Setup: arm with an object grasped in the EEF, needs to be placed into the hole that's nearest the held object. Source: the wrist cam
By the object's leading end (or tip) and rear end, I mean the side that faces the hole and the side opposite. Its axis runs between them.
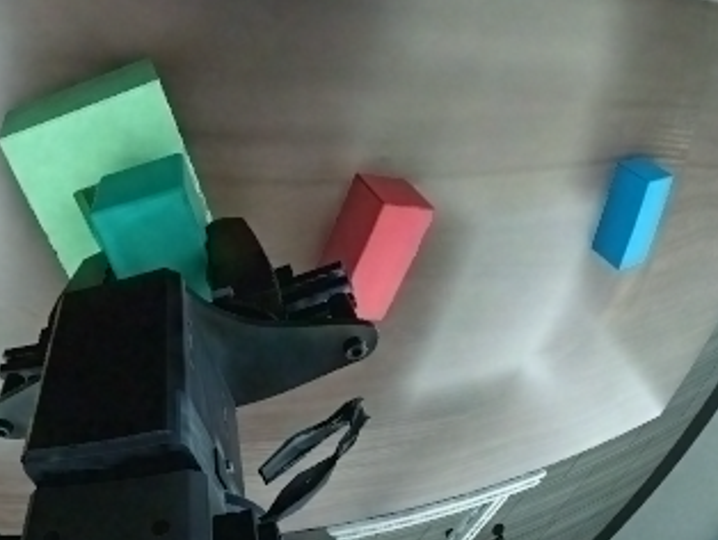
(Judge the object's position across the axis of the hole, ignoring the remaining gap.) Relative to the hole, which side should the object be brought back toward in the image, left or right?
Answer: Left
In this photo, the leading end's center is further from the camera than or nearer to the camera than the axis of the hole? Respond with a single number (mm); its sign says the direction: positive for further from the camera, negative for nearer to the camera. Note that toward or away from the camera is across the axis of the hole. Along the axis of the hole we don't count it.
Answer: -11
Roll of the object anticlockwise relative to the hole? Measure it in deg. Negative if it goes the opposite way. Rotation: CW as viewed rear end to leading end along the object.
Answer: -1
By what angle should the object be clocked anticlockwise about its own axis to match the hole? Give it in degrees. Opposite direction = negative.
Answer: +1
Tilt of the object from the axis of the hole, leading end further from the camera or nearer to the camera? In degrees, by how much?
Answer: 6 degrees further
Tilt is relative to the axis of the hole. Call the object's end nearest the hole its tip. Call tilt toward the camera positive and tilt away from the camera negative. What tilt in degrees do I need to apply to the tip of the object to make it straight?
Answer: +6°
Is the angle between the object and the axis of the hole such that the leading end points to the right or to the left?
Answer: Right
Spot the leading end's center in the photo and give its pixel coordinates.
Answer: (169, 239)
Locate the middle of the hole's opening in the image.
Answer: (140, 244)
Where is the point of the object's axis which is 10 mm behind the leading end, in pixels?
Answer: (169, 254)
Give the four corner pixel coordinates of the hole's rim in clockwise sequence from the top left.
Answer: (71, 192), (150, 163), (202, 288), (132, 312)
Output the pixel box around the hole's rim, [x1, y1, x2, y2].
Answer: [71, 163, 202, 312]
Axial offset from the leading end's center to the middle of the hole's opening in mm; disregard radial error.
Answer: 17 mm
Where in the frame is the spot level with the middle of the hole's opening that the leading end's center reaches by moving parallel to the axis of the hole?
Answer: (163, 215)
